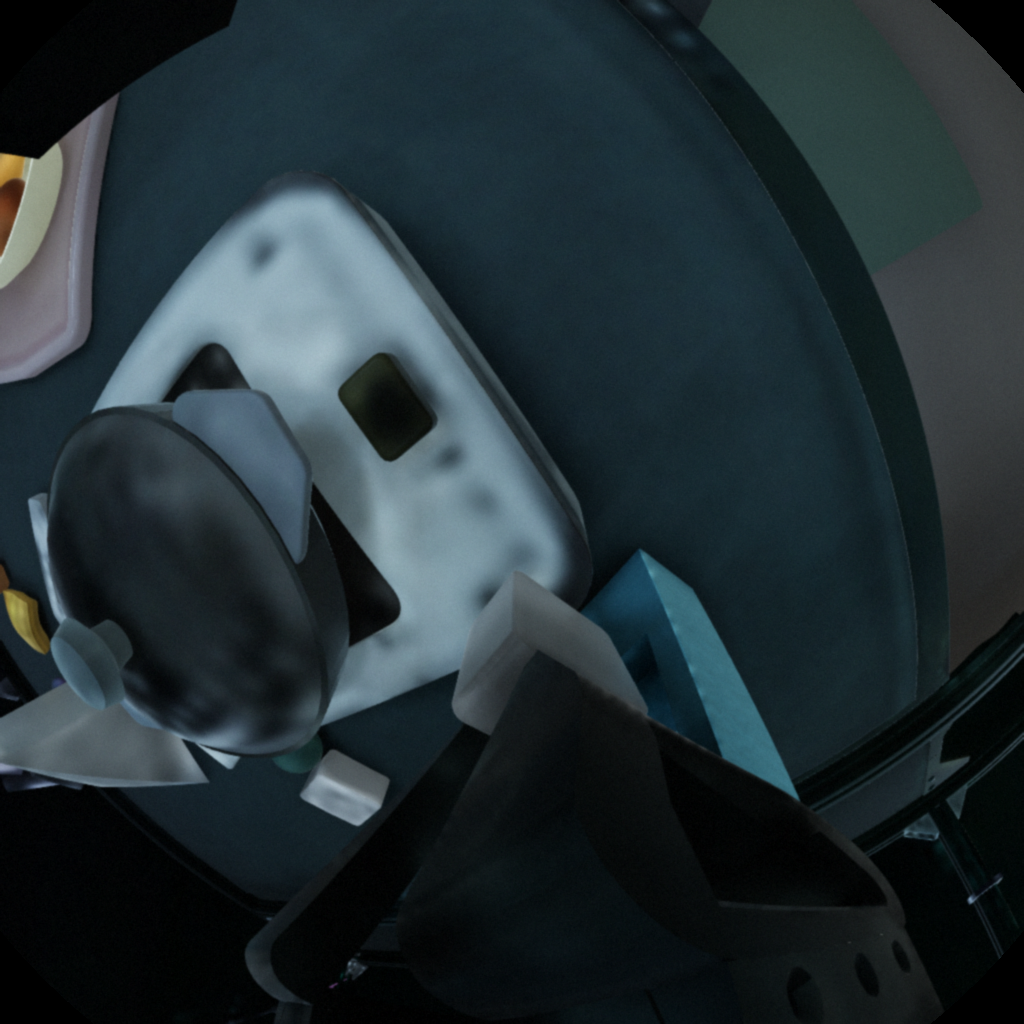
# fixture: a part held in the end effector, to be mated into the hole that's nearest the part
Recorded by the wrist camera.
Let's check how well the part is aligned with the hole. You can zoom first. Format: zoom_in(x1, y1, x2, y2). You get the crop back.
zoom_in(470, 610, 760, 900)
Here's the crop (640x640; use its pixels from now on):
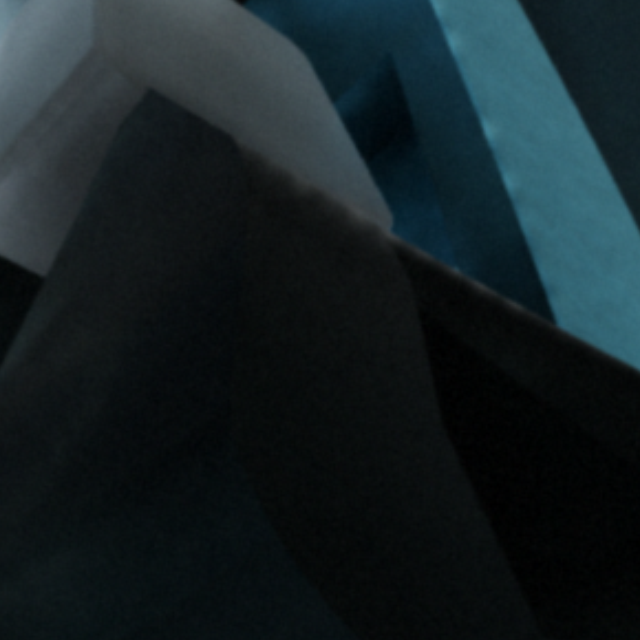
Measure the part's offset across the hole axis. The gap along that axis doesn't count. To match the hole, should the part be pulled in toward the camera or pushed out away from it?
Pushed out
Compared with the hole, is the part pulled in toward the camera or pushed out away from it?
Pulled in
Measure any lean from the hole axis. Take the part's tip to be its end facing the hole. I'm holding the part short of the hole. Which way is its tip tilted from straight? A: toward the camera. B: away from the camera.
B
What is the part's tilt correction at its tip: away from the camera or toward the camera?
The tip needs 2° toward the camera.
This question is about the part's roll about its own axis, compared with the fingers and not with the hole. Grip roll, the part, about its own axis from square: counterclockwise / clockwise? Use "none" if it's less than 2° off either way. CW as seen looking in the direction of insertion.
counterclockwise
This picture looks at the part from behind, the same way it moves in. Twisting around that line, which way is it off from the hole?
Counterclockwise.
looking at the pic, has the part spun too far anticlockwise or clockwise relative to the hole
anticlockwise
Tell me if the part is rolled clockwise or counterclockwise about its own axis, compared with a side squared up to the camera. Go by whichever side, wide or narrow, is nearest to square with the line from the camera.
clockwise
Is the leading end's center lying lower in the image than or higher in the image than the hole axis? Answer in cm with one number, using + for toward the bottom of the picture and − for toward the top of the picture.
0.18
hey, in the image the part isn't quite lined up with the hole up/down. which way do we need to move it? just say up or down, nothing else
up
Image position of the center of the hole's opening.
(352,215)
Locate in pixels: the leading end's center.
(285,194)
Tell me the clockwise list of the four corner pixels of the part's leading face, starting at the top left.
(305,49), (404,230), (257,370), (200,166)
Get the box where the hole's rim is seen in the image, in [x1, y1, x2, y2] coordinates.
[273, 48, 464, 409]
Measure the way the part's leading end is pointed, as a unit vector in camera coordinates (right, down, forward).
[0.80, 0.58, 0.18]
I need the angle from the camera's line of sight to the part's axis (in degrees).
58°
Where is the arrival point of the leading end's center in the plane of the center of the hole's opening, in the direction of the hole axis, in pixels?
(352,232)
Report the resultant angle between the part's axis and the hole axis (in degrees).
2°
